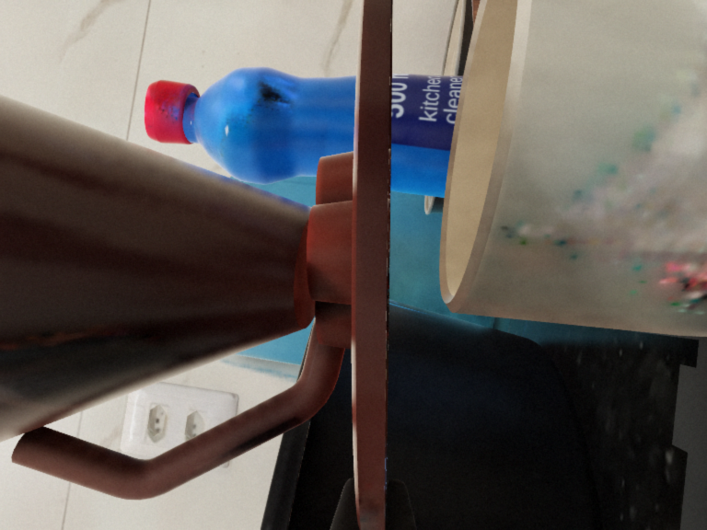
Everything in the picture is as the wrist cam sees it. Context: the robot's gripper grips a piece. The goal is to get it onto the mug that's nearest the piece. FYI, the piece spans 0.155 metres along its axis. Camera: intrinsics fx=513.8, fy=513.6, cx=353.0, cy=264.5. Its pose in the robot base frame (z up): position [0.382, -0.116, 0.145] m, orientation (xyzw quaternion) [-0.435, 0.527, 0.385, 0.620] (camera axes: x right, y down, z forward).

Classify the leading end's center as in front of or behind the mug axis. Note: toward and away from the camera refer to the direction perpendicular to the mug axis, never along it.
Behind
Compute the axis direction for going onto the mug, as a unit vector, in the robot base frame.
[0.00, 0.00, -1.00]
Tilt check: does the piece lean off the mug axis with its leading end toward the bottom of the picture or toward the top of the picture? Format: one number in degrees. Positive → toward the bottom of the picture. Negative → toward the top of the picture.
-7
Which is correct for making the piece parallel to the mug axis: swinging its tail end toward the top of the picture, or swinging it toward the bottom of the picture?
Up
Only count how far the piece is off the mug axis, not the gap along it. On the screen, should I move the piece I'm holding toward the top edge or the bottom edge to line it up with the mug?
top
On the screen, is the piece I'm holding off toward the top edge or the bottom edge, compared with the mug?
bottom
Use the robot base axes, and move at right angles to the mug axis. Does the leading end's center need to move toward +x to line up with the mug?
Yes
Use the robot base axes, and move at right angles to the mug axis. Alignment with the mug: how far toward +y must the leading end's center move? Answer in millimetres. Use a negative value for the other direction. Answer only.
-19.2
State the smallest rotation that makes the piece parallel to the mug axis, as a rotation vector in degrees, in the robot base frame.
[3, 6, 0]
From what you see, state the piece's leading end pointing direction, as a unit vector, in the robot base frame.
[0.11, -0.05, -0.99]
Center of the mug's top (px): (469, 131)
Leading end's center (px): (389, 251)
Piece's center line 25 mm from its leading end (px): (293, 249)
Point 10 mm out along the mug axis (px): (427, 126)
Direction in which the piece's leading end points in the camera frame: [1.00, 0.01, -0.07]
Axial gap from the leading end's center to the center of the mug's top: 15.0 mm
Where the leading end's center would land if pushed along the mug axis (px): (447, 258)
